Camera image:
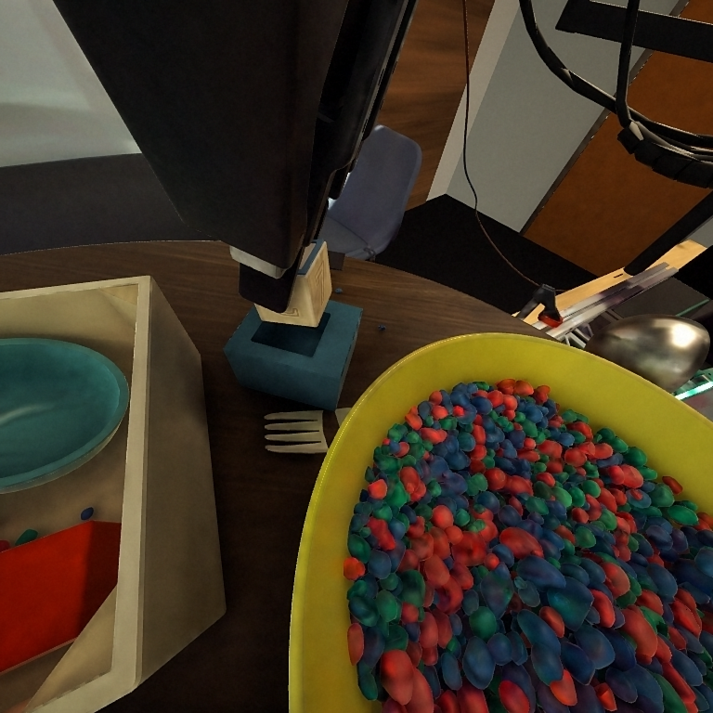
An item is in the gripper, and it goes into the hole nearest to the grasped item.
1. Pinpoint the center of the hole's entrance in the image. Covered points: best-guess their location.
(293, 326)
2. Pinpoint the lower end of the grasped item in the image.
(298, 305)
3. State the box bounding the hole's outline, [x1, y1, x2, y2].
[249, 299, 331, 357]
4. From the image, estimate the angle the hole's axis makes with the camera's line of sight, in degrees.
42.1°
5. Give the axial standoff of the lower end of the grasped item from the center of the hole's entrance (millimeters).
9.5 mm
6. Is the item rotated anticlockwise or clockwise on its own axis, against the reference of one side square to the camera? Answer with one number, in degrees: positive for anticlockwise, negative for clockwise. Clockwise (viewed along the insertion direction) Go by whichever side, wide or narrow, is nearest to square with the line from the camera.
-28.1
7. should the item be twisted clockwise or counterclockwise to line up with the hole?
clockwise
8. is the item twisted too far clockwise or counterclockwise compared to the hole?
counterclockwise
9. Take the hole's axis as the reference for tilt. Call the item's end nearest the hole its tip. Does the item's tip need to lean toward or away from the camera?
It needs to lean away from the camera.
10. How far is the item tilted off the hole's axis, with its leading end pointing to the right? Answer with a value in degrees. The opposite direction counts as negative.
8.6
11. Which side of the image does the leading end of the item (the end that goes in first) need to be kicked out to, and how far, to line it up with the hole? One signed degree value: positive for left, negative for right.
8.6°
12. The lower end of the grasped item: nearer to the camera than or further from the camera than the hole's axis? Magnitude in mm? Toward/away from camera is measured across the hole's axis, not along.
Further, 6.3 mm
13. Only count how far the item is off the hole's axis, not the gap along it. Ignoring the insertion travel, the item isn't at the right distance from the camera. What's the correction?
Bring it closer to the camera.
